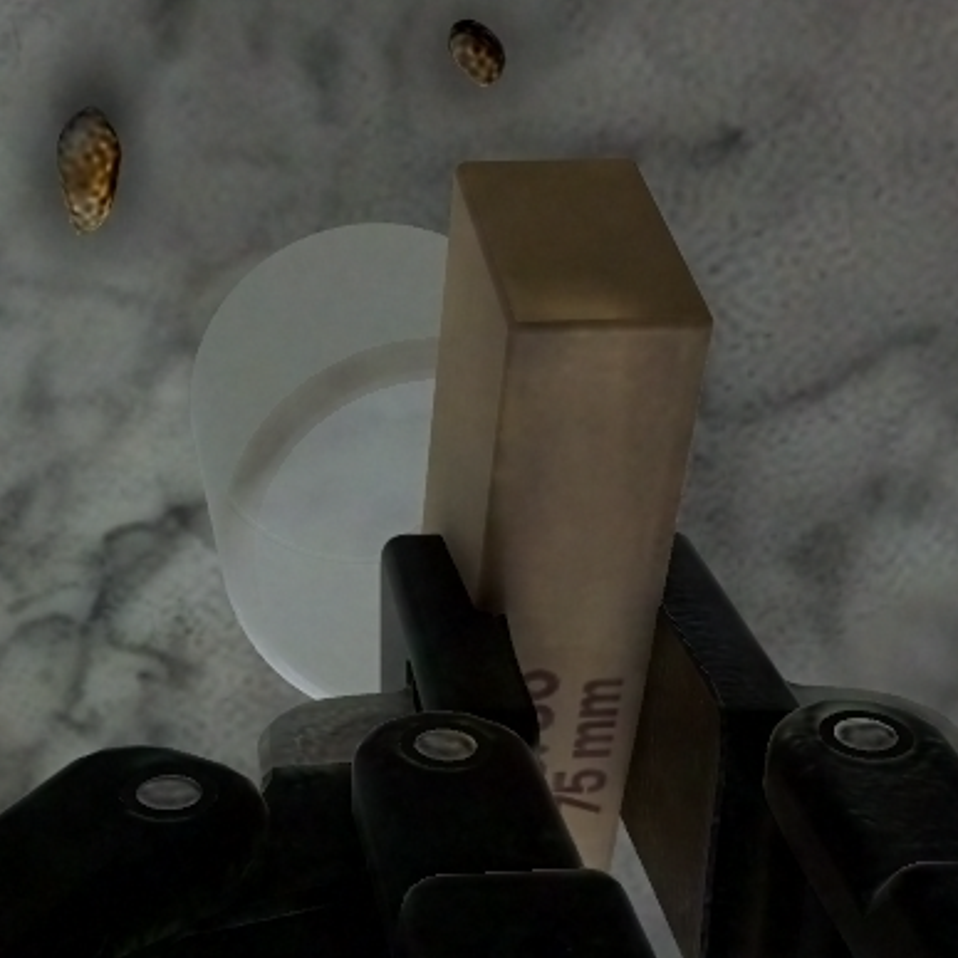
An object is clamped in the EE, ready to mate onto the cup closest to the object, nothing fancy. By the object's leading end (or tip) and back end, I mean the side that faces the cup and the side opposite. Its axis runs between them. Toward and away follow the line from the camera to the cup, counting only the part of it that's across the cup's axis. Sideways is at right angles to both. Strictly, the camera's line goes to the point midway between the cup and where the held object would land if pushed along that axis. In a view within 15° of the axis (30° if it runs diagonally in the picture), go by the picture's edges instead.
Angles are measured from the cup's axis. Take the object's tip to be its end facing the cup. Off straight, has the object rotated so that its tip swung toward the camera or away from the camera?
Toward the camera

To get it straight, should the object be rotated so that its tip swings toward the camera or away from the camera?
Away from the camera

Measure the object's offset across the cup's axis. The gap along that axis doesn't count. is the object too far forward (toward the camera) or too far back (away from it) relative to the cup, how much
too far forward, 12.3 mm

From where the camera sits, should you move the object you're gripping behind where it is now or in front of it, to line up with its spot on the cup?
Behind

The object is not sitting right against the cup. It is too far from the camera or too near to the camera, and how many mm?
Too near to the camera, by 12.3 mm.

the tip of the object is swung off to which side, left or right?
right

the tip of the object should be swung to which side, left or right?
left

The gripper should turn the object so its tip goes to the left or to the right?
So the tip goes to the left.

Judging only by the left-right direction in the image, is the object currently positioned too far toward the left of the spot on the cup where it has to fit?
No

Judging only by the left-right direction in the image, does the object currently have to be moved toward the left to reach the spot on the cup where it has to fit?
Yes
